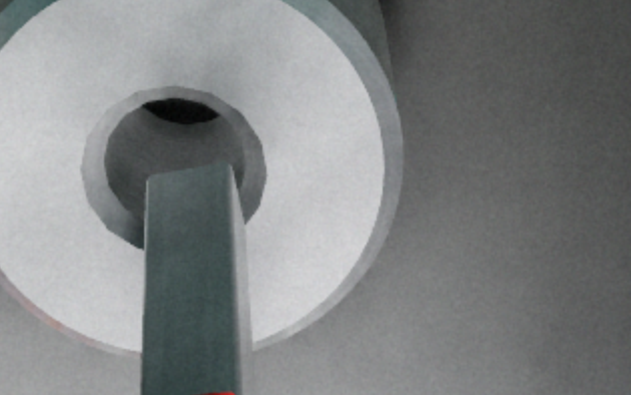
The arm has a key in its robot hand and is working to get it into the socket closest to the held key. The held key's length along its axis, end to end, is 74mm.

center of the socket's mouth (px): (173, 172)
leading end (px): (196, 202)
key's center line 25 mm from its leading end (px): (199, 362)
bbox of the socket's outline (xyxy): [87, 92, 260, 249]
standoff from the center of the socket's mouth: 5.2 mm
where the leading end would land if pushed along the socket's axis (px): (198, 178)

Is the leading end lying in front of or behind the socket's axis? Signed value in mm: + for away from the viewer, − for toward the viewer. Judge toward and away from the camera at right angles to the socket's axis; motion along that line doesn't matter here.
0.4

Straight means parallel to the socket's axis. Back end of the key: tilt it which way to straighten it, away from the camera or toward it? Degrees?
Toward the camera, 6°

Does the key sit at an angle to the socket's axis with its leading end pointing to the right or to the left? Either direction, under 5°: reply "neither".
neither

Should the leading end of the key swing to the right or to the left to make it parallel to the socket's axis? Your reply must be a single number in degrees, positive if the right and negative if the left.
3
